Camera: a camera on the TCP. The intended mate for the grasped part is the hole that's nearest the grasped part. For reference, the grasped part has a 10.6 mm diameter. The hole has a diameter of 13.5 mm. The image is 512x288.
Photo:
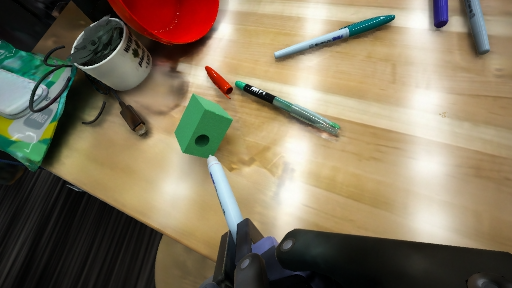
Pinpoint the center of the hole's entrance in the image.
(202, 140)

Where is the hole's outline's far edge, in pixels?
(205, 146)

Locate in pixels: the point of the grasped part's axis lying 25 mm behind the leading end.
(217, 175)

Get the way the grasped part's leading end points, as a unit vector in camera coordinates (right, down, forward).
[-0.39, -0.57, 0.72]

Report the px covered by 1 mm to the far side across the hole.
0.9

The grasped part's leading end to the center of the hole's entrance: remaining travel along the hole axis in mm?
21 mm

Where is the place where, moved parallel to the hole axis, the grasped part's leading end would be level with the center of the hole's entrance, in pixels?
(202, 142)

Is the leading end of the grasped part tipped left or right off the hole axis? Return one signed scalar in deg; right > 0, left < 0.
6.0

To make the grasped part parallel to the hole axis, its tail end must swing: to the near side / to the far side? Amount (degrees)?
2.2° to the near side

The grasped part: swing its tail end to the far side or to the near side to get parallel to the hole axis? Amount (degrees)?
2.2° to the near side
